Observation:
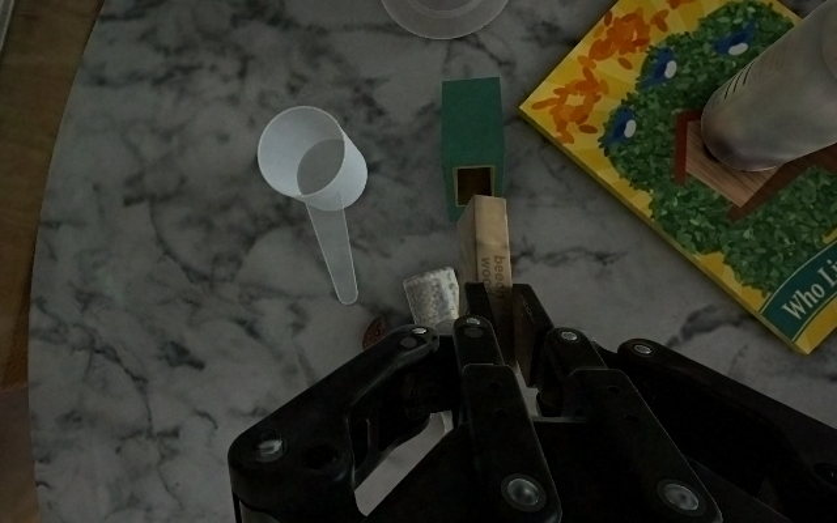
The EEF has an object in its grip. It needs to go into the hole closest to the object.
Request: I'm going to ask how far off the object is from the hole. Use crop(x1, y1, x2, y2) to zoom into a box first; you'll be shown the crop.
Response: crop(390, 110, 570, 290)
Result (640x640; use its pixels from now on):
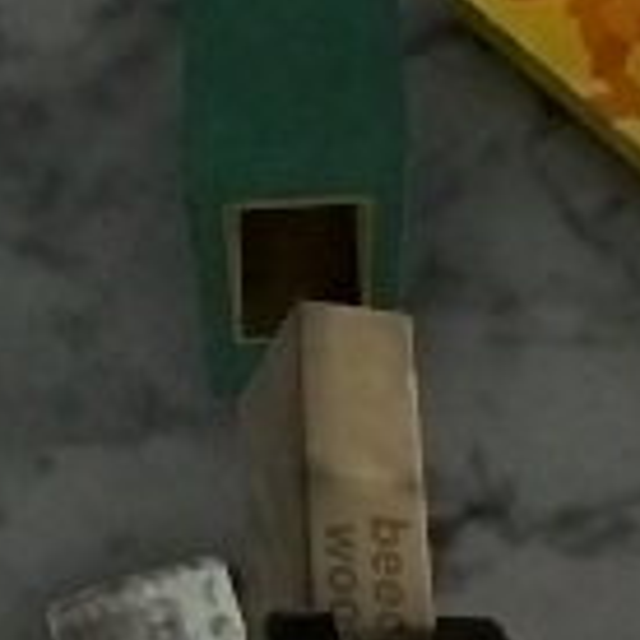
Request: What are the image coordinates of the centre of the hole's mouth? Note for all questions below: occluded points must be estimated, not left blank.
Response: (299, 274)
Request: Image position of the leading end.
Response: (320, 357)
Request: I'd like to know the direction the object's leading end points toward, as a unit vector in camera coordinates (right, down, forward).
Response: [0.02, -0.91, 0.42]
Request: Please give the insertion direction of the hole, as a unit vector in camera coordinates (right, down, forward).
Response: [0.03, -0.88, 0.47]
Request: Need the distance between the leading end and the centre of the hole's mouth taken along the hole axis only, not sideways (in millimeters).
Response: 16.3 mm
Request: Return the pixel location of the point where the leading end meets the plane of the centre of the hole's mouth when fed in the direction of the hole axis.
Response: (316, 254)
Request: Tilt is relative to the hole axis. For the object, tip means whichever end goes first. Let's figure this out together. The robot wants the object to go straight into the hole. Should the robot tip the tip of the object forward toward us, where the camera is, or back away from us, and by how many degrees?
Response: Back away from us, 4 degrees.
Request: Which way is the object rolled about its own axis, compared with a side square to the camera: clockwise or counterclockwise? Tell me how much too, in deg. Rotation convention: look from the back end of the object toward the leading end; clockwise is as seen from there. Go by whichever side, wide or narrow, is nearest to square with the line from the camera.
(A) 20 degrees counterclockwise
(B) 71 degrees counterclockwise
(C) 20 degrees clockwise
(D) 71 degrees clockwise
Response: C
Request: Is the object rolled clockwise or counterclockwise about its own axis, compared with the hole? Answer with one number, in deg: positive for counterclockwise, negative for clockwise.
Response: -19
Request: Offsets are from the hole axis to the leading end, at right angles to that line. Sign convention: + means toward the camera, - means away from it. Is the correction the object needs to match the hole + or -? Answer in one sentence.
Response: The correction is -.
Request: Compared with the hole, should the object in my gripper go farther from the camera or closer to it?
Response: It should go farther from the camera.
